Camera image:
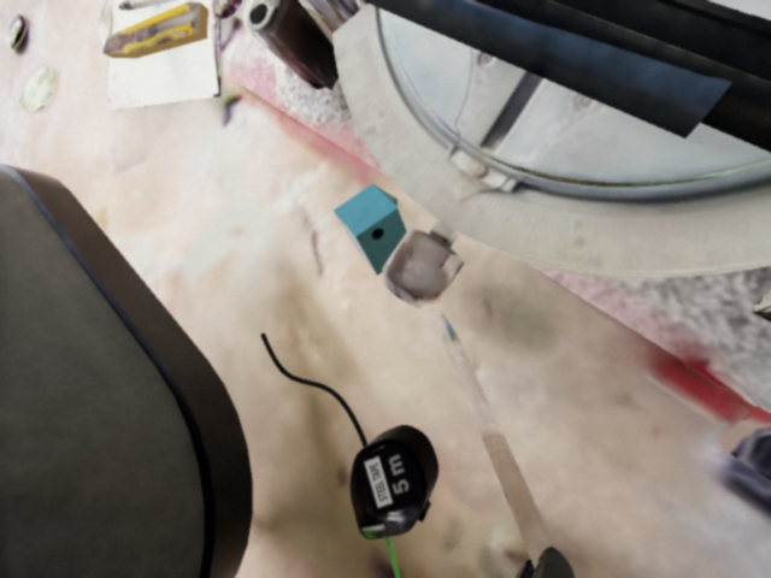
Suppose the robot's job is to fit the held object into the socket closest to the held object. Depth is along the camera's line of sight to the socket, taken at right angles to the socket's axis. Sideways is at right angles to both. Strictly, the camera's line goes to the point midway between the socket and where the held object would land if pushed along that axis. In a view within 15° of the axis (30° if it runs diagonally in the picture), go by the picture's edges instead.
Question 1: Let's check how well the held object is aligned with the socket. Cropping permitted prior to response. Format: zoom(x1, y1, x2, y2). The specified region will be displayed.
zoom(340, 150, 540, 350)
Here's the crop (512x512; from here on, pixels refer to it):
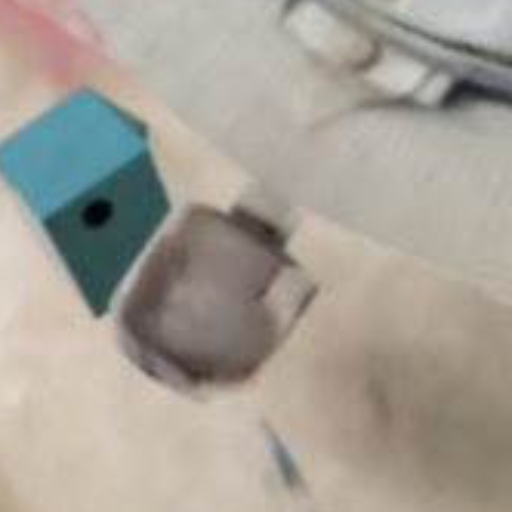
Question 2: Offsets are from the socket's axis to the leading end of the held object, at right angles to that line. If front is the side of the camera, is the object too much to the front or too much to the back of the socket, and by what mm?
Too much to the back, 2.1 mm.
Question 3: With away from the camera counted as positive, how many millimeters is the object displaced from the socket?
2.1 mm
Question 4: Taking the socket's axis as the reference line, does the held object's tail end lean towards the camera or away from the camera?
Towards
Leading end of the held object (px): x=258, y=422
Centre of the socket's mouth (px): x=97, y=213
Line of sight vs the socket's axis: 45°
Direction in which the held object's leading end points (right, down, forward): [-0.14, -0.54, 0.83]
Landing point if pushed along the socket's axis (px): x=88, y=229
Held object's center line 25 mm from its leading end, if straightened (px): x=328, y=502
